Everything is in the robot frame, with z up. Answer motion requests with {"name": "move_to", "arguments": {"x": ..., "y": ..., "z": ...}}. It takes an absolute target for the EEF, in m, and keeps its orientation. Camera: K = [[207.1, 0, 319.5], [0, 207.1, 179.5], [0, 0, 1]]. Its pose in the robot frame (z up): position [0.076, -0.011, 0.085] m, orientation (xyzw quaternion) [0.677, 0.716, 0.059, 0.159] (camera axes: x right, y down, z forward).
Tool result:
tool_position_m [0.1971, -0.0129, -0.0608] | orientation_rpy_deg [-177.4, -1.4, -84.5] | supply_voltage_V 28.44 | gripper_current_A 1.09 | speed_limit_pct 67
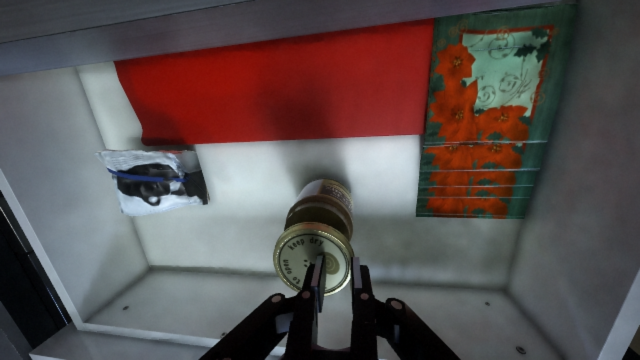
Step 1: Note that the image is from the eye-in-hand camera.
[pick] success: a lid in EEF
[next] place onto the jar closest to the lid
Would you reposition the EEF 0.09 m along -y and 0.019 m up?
{"name": "move_to", "arguments": {"x": 0.1971, "y": -0.1029, "z": -0.0418}}
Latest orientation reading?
[-177.4, -1.4, -84.5]
